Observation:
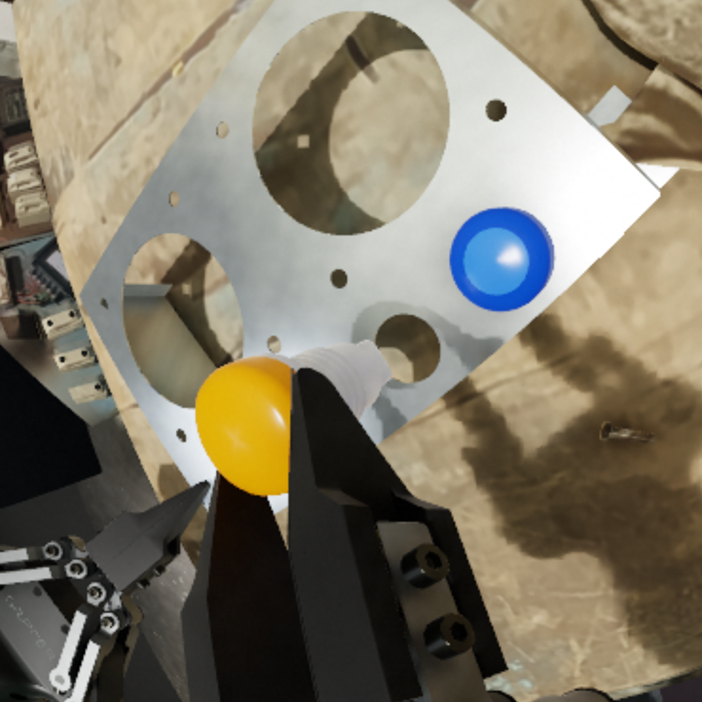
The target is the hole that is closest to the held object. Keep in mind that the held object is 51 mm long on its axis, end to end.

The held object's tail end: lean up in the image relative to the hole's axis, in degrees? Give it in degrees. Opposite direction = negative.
-0.8

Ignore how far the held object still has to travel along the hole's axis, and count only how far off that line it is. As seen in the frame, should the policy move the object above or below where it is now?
Below

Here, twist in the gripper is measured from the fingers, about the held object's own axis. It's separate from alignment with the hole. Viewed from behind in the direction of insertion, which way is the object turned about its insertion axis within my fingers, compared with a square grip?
Clockwise

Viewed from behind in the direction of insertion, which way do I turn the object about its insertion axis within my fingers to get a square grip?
Anticlockwise

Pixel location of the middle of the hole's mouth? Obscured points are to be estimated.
[406, 349]

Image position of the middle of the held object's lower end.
[364, 367]

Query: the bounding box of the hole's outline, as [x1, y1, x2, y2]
[373, 314, 440, 383]

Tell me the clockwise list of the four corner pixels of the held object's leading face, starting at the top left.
[334, 359], [373, 336], [396, 374], [356, 396]

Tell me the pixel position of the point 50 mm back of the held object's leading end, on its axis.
[239, 438]

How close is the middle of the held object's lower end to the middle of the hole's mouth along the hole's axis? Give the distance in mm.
25.3 mm

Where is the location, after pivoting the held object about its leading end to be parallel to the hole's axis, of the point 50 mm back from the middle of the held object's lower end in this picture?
[237, 434]

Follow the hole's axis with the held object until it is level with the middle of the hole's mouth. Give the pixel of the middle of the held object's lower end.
[403, 344]

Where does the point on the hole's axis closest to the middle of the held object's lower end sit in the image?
[367, 372]
